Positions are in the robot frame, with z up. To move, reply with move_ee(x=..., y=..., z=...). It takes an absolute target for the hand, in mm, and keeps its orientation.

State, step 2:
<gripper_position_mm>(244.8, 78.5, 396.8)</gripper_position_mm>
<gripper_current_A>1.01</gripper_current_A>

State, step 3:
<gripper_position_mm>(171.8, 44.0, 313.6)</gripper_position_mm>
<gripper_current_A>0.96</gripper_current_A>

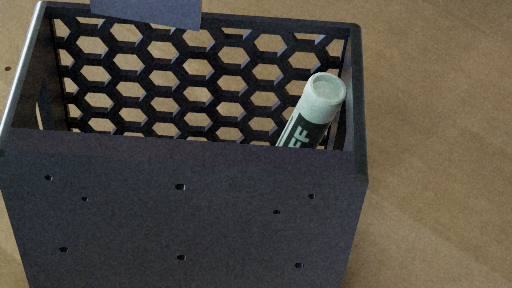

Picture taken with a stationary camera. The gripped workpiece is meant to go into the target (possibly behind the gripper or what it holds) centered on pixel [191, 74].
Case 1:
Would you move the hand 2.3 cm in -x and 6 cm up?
move_ee(x=148.8, y=44.0, z=373.6)
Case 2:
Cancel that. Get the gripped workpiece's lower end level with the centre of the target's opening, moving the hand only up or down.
move_ee(x=171.8, y=44.0, z=293.6)
